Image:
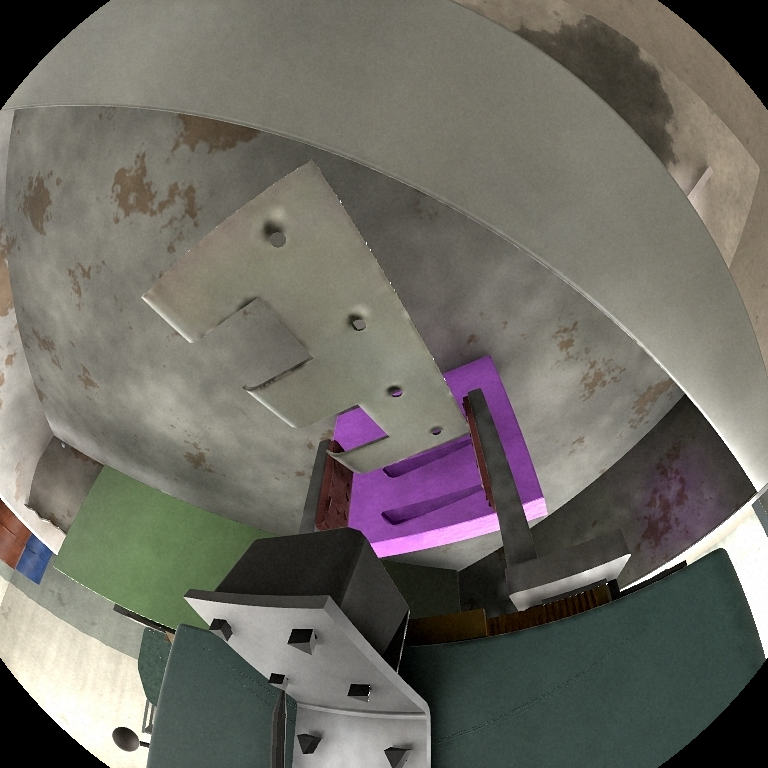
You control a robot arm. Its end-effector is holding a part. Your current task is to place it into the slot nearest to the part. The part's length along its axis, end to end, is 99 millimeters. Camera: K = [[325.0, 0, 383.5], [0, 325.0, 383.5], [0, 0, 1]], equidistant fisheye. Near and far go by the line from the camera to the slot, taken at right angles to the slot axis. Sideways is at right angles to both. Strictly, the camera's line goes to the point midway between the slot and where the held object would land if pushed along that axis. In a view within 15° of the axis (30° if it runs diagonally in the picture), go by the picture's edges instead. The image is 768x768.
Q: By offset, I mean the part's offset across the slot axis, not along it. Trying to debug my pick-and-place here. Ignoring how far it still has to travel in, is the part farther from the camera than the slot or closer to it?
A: Farther
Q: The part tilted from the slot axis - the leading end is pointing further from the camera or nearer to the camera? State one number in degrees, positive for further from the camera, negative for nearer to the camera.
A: +12
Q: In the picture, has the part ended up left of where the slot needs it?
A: No
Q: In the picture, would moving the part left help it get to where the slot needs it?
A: Yes
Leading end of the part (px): x=408, y=455
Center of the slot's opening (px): x=436, y=505
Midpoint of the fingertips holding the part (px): x=403, y=433
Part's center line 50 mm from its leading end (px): x=334, y=380
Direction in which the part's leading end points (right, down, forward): [0.45, 0.56, 0.70]
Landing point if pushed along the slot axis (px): x=438, y=494
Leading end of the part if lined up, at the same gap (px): x=405, y=468
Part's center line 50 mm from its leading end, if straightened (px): x=333, y=358
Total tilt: 12°
